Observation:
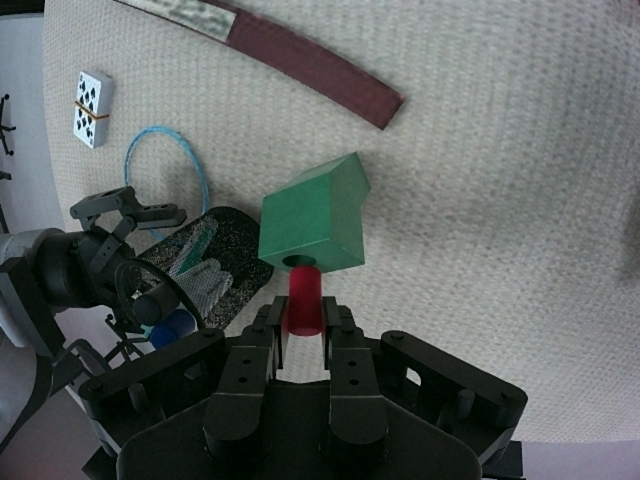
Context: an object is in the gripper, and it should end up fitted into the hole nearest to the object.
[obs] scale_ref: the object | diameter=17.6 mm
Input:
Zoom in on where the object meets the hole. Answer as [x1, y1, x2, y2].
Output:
[220, 230, 350, 360]
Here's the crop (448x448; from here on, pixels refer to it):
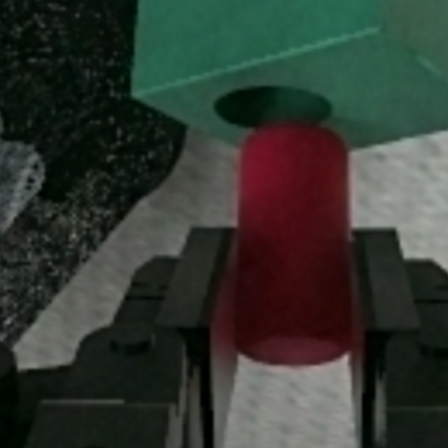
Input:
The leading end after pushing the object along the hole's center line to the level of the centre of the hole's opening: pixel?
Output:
[294, 128]
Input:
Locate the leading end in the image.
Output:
[294, 145]
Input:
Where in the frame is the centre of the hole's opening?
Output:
[273, 109]
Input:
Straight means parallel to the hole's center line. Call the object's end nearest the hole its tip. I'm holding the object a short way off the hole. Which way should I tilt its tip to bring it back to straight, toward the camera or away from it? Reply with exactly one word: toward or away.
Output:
toward
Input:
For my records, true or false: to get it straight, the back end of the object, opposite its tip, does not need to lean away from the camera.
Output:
False
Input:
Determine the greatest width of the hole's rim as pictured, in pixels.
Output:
120 px
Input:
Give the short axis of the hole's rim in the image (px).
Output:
45 px
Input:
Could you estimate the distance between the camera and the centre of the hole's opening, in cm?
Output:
16.2 cm
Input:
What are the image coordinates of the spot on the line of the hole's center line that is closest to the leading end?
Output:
[272, 127]
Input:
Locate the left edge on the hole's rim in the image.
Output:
[213, 108]
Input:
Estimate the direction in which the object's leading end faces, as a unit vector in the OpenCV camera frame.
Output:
[-0.02, -0.81, 0.58]
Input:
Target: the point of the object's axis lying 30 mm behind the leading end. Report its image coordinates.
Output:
[293, 322]
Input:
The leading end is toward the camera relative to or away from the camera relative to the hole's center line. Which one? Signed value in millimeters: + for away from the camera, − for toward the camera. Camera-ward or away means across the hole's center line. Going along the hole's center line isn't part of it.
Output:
8.0
